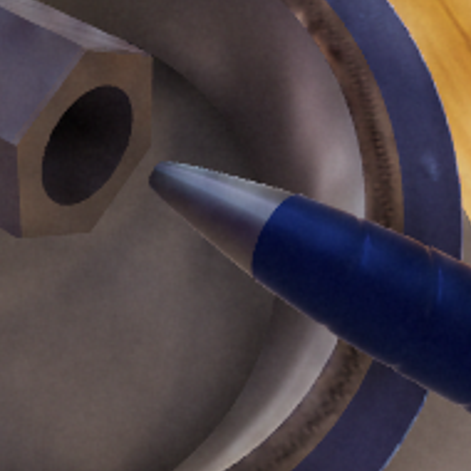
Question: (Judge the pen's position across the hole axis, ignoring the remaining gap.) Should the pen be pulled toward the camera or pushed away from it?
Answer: pulled
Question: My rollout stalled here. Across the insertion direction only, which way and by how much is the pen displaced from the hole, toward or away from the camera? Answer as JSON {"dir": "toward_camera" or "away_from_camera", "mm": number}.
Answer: {"dir": "away_from_camera", "mm": 1.6}
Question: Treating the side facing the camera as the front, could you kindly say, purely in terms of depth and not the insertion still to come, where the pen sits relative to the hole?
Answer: Behind it
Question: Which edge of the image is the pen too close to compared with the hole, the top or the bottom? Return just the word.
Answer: top
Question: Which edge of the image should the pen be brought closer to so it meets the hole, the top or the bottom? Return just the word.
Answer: bottom
